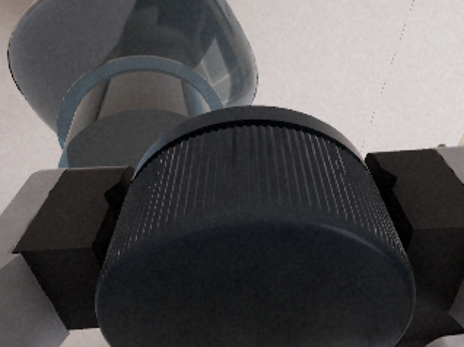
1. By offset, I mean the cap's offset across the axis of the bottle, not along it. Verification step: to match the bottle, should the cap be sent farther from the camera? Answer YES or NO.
YES
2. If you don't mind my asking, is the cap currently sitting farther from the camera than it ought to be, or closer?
closer
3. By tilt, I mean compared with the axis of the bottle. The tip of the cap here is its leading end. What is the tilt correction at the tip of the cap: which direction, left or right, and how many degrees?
Left, 12°
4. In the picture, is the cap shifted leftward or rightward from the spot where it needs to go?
It's shifted rightward.
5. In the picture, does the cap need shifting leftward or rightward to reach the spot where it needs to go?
It needs shifting leftward.
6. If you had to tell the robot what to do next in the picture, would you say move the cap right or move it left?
I'd say move it left.
